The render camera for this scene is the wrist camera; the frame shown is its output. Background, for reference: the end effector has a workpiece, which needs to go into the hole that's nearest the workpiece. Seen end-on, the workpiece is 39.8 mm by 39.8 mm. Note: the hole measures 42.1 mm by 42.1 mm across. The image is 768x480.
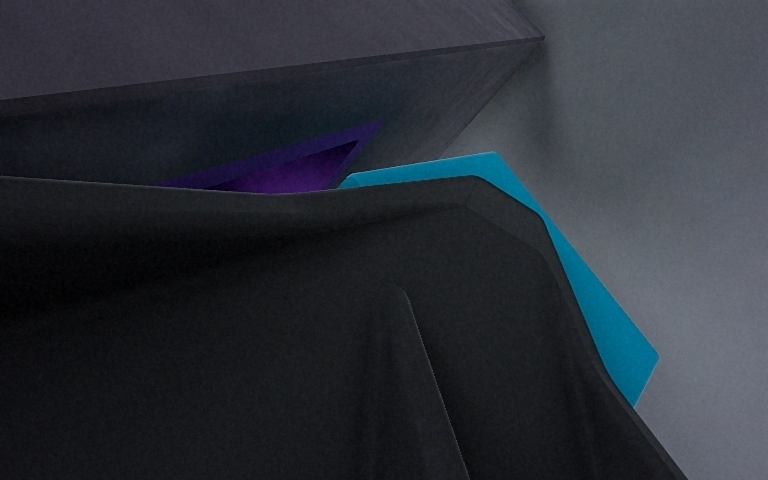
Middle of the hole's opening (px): (211, 260)
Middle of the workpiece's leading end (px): (348, 244)
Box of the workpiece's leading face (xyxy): [180, 148, 496, 353]
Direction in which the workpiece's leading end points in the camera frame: [-0.58, -0.79, 0.20]
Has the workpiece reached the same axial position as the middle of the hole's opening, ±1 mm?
No
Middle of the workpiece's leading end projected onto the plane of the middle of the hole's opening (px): (295, 185)
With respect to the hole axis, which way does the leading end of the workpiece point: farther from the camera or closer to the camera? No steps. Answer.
Farther
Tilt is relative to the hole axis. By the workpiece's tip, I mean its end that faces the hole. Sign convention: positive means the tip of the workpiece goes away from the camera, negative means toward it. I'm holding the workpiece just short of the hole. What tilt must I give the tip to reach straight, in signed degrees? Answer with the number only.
-3
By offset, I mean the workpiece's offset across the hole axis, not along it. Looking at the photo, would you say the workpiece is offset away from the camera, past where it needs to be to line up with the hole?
No
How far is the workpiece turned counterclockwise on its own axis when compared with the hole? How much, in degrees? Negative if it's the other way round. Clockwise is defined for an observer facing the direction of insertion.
-3
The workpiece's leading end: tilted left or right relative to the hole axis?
Right
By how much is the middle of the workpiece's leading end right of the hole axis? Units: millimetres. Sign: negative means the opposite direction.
17
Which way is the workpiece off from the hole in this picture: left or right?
right
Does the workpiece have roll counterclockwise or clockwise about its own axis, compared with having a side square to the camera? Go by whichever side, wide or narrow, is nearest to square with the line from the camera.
Counterclockwise
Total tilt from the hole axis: 7°
